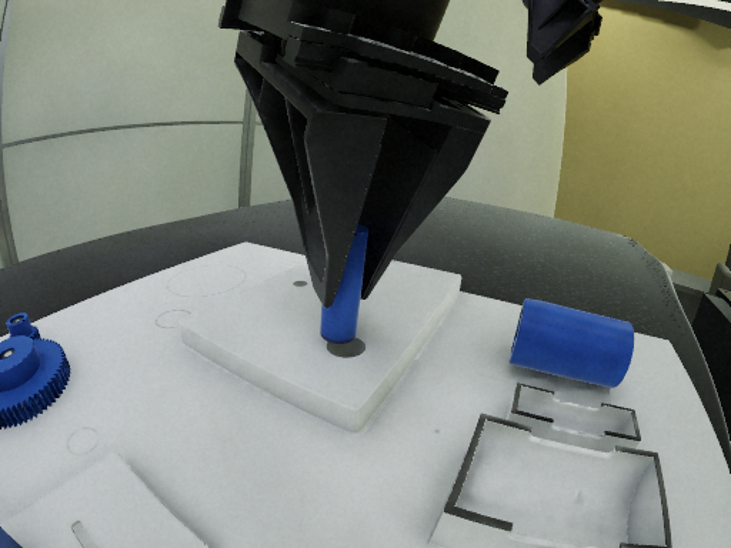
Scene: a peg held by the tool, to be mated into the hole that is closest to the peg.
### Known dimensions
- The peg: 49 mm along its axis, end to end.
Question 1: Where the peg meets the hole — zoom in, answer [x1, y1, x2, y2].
[250, 250, 400, 400]
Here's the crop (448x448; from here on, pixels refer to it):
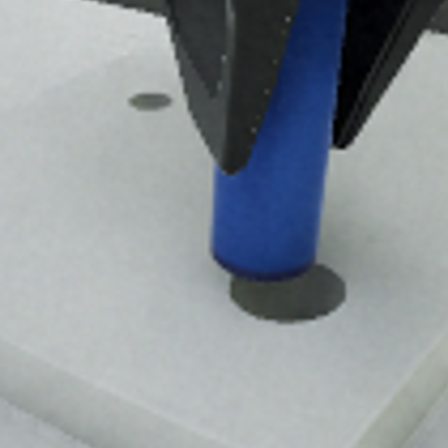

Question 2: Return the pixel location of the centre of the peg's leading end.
[263, 252]

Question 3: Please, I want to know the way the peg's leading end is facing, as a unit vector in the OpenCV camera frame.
[-0.10, 0.90, 0.42]

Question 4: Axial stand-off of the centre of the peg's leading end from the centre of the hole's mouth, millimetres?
2 mm

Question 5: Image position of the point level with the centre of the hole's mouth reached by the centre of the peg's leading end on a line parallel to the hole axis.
[263, 263]

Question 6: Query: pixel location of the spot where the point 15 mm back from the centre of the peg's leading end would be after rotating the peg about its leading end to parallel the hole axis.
[264, 162]

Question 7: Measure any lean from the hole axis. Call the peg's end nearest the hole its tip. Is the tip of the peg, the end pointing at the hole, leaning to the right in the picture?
No

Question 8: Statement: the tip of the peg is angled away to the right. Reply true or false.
false

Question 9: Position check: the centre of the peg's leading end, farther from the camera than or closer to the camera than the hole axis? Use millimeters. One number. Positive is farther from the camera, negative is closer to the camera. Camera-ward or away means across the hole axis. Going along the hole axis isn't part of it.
7

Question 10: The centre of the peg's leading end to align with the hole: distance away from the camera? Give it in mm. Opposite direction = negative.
-7

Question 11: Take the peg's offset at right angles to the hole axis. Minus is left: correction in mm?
4 mm

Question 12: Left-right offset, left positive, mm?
4 mm
